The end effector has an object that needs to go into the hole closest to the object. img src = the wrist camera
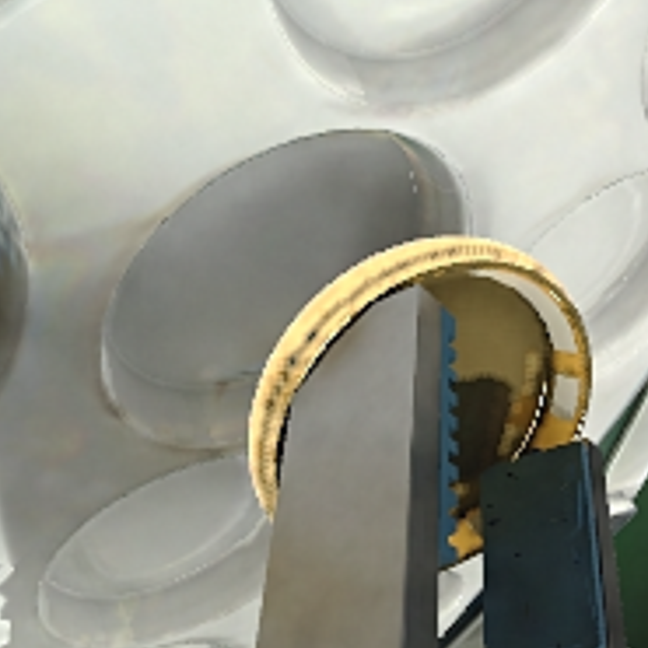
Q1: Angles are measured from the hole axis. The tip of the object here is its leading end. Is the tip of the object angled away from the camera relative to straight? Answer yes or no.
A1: yes
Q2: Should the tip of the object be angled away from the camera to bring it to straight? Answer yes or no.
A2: no
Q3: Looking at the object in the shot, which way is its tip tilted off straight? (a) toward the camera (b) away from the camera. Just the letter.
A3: b
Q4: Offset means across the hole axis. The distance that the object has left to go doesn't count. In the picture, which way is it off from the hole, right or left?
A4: right
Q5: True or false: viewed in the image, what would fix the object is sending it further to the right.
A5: False
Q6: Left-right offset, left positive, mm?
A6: -6.9 mm
